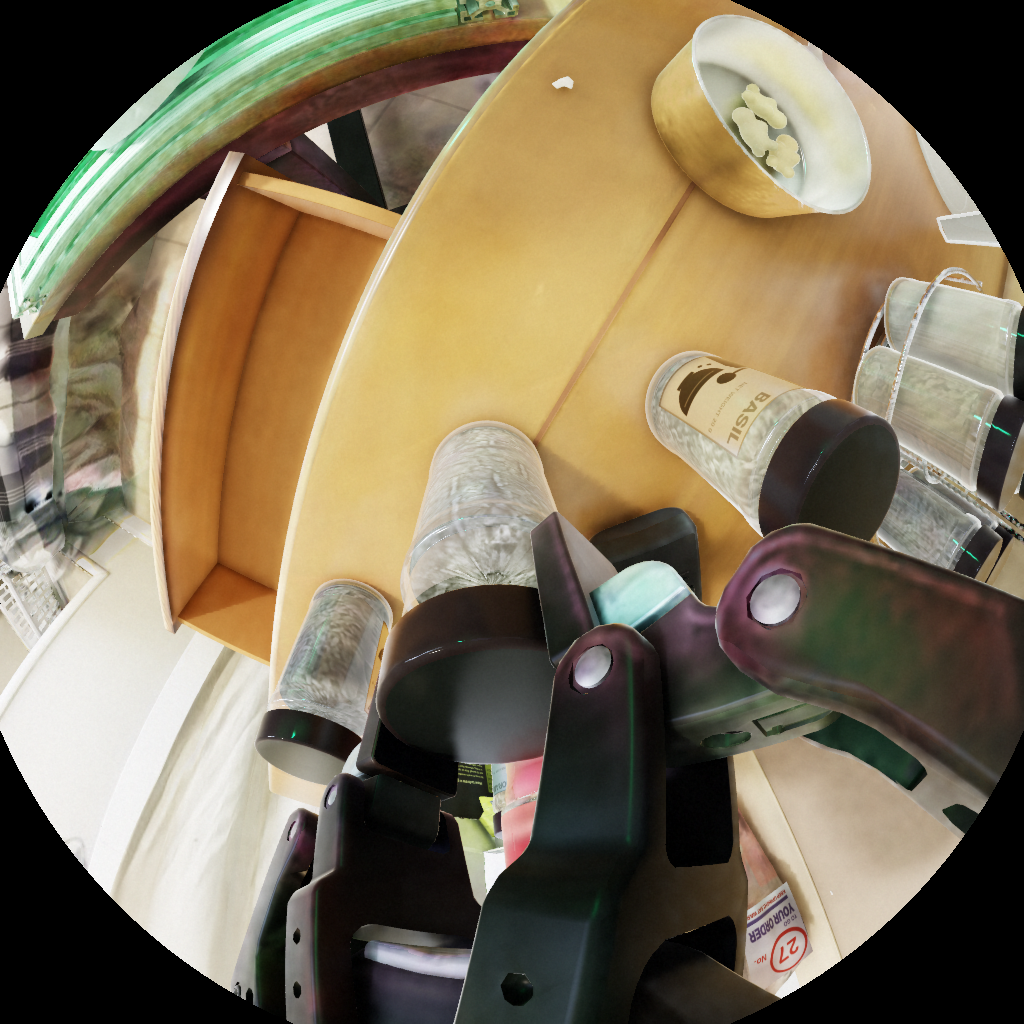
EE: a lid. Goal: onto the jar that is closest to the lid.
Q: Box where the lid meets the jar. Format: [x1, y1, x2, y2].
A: [320, 440, 640, 760]
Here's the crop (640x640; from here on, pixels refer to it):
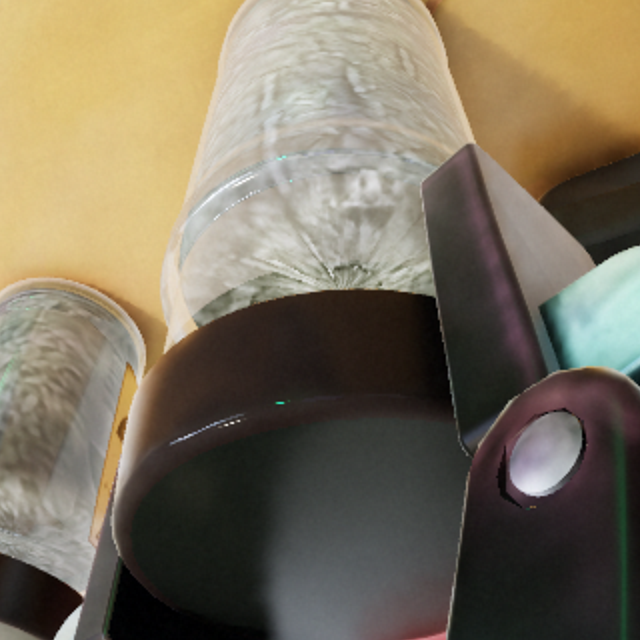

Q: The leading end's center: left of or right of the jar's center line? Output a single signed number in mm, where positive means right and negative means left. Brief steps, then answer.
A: Leading end at x=347, y=452, jar at x=343, y=315
Gap along the axis ≈ 18.9 mm
Pushed straight on, it lands at x=341, y=327
Its miss has a component of 3.0 px left
Scale that way ≈ 8.37 px/mm
Offset = 3.0 / 8.37 = 0.4 mm
Answer: -0.4

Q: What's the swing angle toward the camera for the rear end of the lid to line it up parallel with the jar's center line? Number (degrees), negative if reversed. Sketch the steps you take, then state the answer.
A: Leading end at x=347, y=452
10 mm back along its center line: x=354, y=532
If it were straight, that would be at x=352, y=533
The difference has a component of 0.7 px toward the camera
At about 5.32 px/mm, that's 0.7 / 5.32 = 0.1 mm
Its rear end leans asin(0.1 / 10) = 1° that way, so its leading end points away from the camera
Answer: -1

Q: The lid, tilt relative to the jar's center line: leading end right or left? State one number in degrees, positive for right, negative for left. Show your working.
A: Leading end at x=347, y=452
10 mm back along its center line: x=354, y=532
If it were straight, that would be at x=352, y=533
The difference has a component of 1.7 px right
At about 10.7 px/mm, that's 1.7 / 10.7 = 0.2 mm
Its rear end leans asin(0.2 / 10) = 1° that way, so its leading end points left
Answer: -1

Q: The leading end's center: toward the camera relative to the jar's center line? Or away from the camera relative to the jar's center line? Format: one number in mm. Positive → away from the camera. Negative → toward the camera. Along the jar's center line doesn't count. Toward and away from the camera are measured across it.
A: 2.1

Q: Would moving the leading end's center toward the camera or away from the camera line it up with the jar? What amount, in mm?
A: 2.1 mm toward

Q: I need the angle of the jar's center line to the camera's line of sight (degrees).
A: 42

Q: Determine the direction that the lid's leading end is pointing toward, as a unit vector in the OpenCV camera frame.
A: [-0.09, -0.48, 0.87]

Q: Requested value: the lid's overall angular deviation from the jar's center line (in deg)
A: 1
